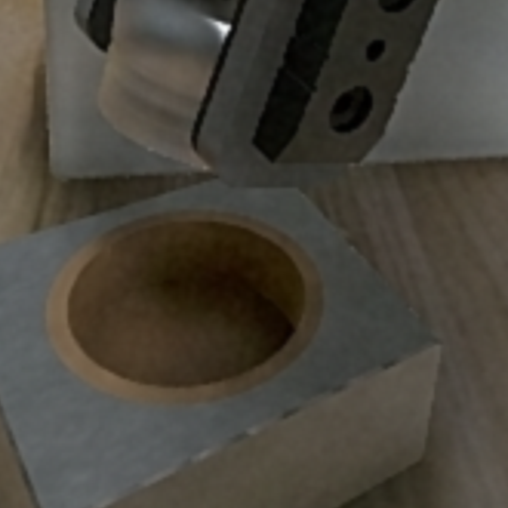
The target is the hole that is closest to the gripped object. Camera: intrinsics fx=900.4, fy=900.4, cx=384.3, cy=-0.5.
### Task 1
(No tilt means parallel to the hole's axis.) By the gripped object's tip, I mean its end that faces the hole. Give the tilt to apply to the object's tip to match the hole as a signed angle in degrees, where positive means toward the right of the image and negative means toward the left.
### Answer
+13°
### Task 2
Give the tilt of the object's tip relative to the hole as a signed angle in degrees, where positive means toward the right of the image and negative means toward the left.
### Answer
-13°
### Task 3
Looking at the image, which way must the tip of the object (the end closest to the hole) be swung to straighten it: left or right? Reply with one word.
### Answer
right
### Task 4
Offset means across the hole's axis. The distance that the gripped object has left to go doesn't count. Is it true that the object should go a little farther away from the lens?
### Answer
No
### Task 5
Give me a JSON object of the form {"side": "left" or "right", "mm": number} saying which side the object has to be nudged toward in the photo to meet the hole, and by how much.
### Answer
{"side": "left", "mm": 2.8}
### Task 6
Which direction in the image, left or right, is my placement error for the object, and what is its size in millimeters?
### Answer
Right, 2.8 mm
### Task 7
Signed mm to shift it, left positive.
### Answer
2.8 mm
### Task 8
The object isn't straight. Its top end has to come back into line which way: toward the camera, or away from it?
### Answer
toward
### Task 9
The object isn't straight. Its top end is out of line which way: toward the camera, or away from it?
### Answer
away
